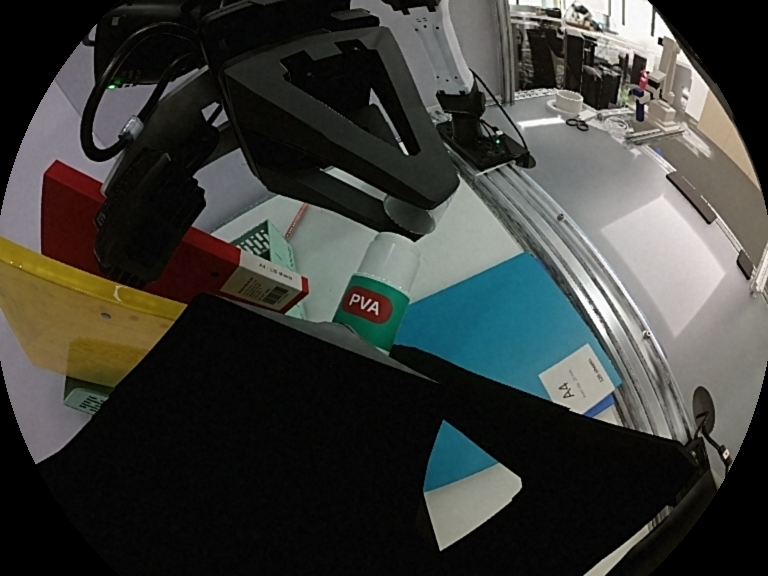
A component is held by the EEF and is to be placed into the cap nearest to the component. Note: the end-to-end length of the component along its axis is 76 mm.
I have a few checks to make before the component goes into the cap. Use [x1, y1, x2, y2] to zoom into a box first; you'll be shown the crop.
[280, 130, 520, 370]
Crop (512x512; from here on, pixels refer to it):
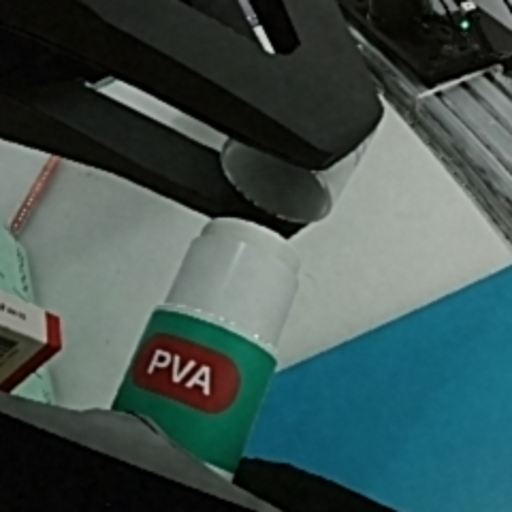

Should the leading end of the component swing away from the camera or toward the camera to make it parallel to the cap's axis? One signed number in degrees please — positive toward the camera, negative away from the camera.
-3

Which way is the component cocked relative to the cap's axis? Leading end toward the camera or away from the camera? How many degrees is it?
toward, 3°

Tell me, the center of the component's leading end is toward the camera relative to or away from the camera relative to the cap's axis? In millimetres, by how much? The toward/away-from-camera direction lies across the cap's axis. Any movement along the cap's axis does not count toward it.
away, 1.9 mm

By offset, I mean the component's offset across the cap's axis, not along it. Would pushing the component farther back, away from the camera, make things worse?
Yes

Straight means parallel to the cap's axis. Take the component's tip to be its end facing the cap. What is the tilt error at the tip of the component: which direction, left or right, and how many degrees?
Left, 9°
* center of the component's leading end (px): (253, 243)
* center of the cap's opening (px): (274, 182)
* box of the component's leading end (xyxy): [205, 214, 302, 268]
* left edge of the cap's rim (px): (226, 151)
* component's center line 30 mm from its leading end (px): (177, 429)
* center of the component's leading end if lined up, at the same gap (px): (243, 230)
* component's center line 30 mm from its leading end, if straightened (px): (147, 413)
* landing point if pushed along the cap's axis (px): (283, 195)
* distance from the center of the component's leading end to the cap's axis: 3.0 mm
